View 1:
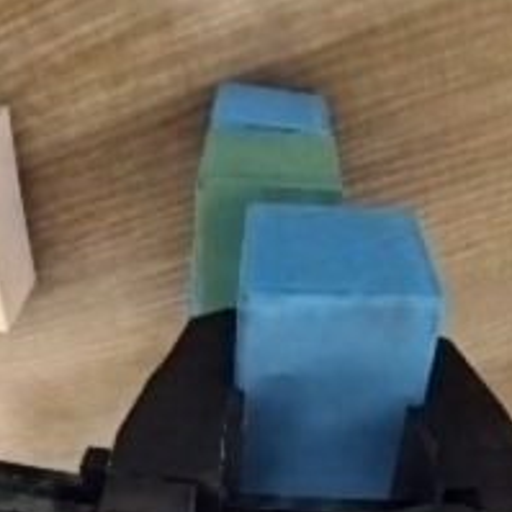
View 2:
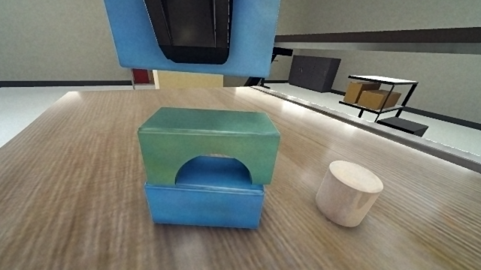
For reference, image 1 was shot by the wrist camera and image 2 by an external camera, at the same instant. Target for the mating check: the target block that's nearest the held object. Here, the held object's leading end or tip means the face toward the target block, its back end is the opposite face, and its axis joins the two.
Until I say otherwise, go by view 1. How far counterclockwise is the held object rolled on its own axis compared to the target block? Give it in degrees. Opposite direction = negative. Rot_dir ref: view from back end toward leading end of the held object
0
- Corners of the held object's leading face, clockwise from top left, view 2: [117, 67], [148, 62], [257, 71], [269, 78]
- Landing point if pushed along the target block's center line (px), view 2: [202, 110]
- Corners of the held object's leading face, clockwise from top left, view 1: [248, 197], [416, 208], [370, 461], [234, 453]
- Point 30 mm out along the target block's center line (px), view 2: [214, 52]
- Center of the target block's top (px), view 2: [214, 118]
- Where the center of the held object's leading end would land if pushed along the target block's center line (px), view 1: [314, 286]
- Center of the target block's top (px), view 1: [261, 309]
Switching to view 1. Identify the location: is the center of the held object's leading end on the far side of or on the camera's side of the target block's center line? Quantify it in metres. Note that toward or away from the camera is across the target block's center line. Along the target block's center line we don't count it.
0.0063 m to the camera's side
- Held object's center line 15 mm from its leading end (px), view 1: [317, 397]
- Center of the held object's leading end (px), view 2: [201, 69]
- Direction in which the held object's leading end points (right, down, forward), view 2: [-0.08, 0.88, 0.46]
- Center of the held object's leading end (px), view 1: [316, 346]
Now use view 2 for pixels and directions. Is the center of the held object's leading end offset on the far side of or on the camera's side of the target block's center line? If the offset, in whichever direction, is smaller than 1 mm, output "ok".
Far side
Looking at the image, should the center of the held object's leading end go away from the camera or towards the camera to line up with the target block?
Towards
